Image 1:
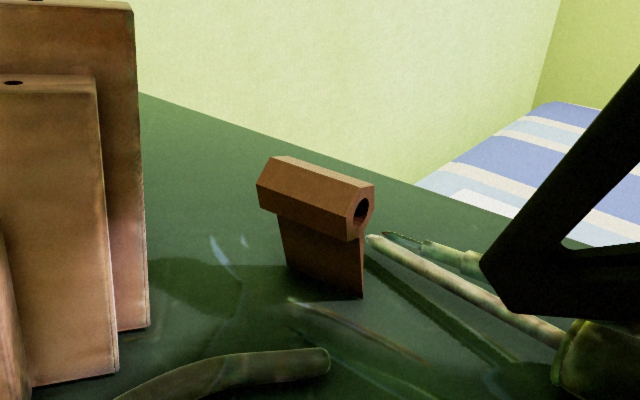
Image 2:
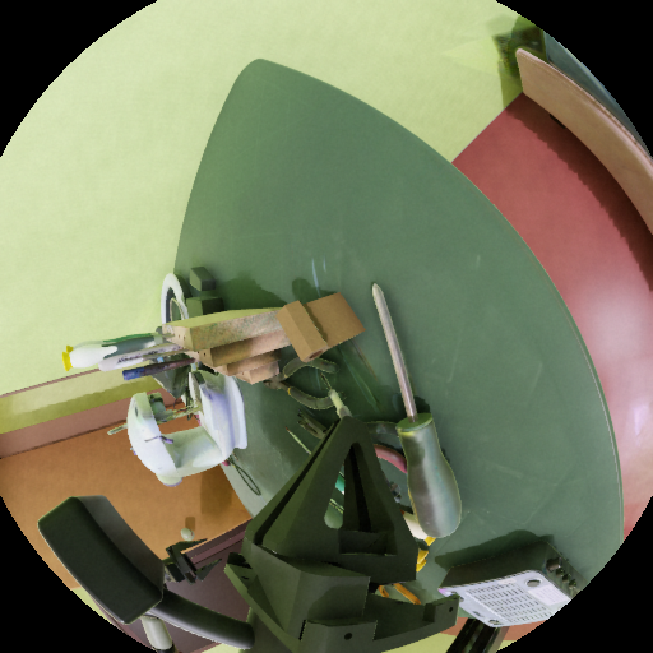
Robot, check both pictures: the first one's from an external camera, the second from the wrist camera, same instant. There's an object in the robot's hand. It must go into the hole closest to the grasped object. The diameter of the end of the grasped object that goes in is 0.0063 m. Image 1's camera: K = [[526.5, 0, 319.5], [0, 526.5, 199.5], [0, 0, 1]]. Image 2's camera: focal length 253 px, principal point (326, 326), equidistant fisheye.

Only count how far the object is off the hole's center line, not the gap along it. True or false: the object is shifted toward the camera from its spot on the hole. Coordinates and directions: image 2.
False
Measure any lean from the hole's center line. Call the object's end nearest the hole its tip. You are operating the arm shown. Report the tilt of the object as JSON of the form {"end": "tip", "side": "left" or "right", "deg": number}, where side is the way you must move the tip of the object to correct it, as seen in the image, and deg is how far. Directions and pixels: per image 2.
{"end": "tip", "side": "left", "deg": 2}
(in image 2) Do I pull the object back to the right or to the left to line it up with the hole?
right
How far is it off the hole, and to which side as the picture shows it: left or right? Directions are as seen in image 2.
3 mm to the left
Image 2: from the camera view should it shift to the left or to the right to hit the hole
to the right
